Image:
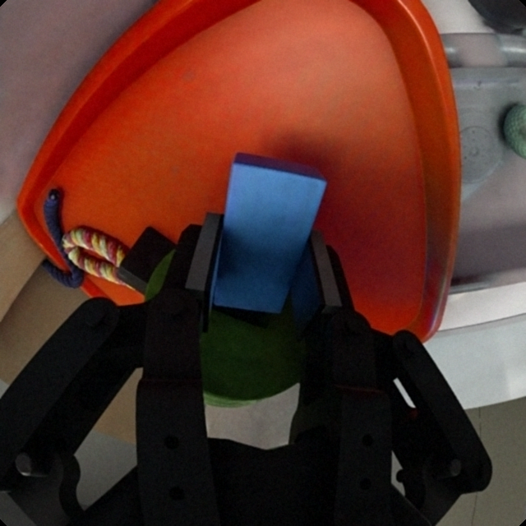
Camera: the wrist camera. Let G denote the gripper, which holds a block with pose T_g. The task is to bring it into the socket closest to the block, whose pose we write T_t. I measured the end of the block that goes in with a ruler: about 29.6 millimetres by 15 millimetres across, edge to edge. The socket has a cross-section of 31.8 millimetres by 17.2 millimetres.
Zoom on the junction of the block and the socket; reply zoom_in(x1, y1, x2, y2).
zoom_in(110, 150, 350, 390)
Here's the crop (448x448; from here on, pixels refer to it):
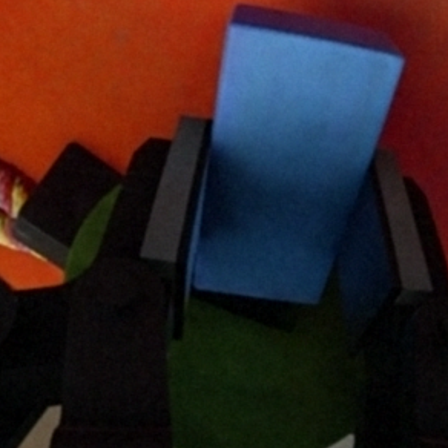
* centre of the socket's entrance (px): (243, 285)
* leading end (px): (256, 276)
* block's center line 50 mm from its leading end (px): (302, 82)
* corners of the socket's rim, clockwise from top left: (198, 238), (307, 279), (292, 334), (174, 290)
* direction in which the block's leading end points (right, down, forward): [-0.20, 0.78, 0.59]
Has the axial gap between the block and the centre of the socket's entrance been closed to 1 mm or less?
no
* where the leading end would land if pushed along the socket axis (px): (248, 294)
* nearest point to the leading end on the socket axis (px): (251, 267)
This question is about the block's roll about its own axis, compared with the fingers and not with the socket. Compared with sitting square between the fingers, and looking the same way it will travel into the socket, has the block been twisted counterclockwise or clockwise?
clockwise
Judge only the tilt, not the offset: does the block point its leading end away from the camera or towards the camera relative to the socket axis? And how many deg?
towards, 12.8°
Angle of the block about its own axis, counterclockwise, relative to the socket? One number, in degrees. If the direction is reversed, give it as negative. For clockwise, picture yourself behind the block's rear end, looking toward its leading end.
+10.9
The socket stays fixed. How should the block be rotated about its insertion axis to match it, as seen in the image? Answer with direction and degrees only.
clockwise 10.9 degrees
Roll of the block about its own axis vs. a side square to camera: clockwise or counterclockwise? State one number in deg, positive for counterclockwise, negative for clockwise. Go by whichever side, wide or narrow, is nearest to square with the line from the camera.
+6.8
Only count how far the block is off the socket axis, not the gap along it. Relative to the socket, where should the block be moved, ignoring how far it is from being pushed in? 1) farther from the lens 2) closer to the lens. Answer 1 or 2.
1
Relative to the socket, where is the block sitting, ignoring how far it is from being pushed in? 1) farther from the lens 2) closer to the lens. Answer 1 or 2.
2
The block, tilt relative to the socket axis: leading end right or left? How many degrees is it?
right, 8.4°
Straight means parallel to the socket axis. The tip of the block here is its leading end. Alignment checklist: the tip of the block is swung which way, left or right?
right
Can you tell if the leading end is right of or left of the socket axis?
right
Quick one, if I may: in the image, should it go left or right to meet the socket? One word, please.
left
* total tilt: 15.3°
